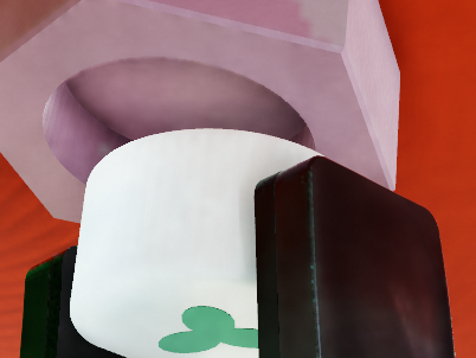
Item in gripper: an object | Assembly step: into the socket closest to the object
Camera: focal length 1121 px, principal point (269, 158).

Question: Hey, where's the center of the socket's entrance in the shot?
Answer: (179, 146)
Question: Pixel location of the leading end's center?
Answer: (225, 196)
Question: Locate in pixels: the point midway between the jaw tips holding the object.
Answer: (221, 240)
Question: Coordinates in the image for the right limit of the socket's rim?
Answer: (314, 168)
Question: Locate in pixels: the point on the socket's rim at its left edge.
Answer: (42, 123)
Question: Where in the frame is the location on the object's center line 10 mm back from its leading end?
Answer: (218, 279)
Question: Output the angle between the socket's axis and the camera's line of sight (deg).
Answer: 56 degrees
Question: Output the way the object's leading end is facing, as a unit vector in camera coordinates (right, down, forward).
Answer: [0.05, -0.86, 0.50]
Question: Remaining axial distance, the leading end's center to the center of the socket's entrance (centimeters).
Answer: 0.80 cm
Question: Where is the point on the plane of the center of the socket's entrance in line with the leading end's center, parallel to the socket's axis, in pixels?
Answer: (233, 138)
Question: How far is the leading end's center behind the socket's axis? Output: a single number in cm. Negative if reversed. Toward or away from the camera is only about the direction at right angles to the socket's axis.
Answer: -0.33
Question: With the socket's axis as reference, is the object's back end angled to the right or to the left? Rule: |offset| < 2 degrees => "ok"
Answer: Right
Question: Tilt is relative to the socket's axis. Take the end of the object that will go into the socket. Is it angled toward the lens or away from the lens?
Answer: Toward the lens
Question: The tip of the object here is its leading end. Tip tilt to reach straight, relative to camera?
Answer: 4° away from the camera.
